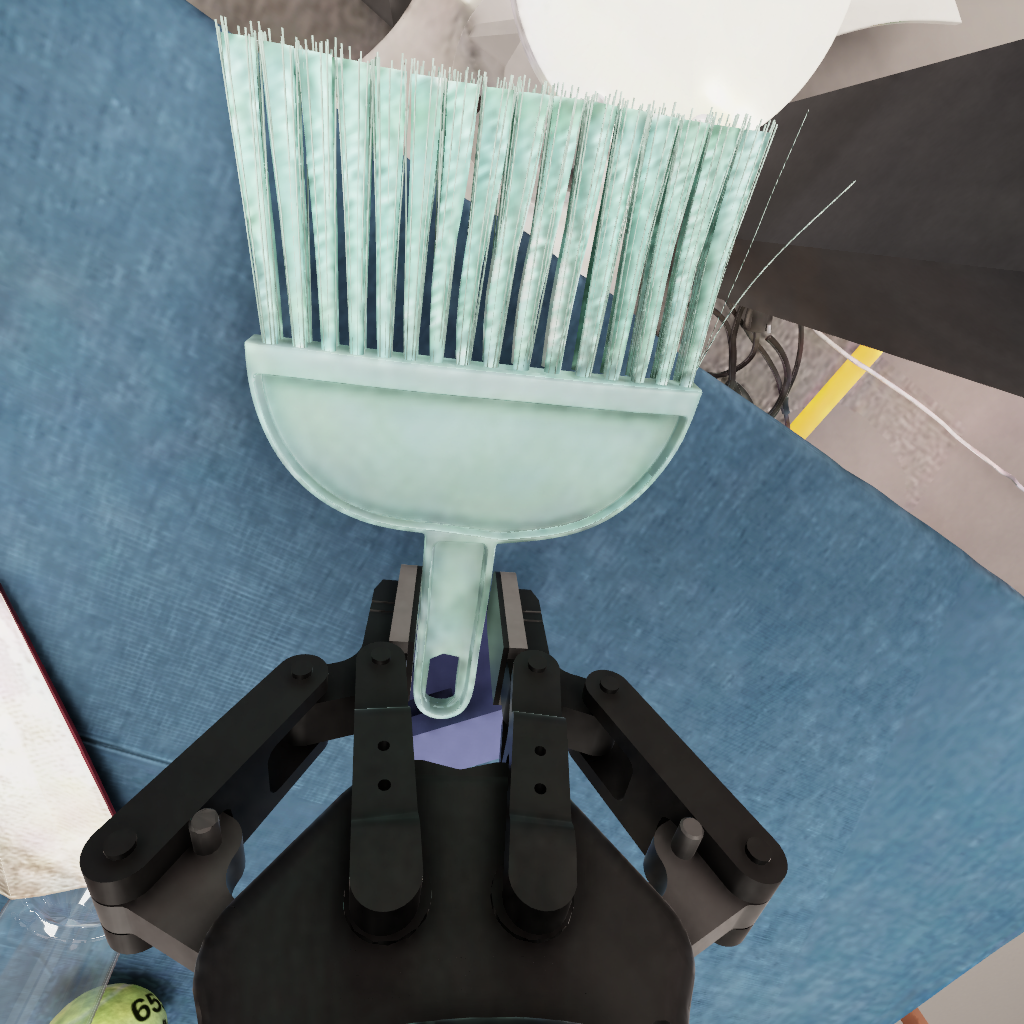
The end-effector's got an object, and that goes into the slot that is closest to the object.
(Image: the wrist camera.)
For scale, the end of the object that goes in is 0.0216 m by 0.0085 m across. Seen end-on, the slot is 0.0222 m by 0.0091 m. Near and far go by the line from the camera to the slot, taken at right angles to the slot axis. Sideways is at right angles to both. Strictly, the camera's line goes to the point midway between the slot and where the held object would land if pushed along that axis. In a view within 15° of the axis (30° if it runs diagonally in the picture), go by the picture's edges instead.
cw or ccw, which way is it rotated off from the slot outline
cw
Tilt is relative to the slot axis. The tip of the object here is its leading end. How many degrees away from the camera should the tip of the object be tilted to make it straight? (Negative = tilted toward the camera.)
-10.3°
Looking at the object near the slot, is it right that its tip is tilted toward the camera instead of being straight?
No
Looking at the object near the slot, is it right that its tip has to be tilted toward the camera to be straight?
Yes
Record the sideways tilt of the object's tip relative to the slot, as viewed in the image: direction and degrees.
Left, 21.2°
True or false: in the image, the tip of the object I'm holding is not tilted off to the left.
False
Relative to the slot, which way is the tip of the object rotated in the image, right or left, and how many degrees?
Left, 21.2 degrees
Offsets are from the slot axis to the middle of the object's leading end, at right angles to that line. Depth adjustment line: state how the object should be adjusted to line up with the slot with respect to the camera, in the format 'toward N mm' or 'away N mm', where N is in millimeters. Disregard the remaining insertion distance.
away 10 mm
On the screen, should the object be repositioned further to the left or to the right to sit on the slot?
It should be repositioned further to the left.
